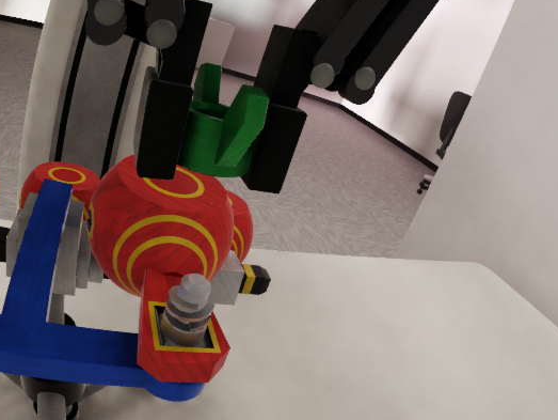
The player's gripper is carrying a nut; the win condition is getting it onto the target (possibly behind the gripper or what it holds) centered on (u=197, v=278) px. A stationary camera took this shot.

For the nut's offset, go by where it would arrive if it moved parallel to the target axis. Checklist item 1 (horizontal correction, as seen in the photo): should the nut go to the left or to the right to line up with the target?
Right

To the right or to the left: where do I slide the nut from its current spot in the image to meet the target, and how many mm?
To the right, 5 mm

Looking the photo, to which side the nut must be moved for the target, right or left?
Right

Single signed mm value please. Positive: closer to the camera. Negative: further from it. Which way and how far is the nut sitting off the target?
-6

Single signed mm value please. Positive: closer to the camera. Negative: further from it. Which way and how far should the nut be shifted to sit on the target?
6

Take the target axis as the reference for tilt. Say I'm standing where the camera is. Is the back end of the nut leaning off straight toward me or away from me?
Away

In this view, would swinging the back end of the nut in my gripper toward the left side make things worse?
Yes
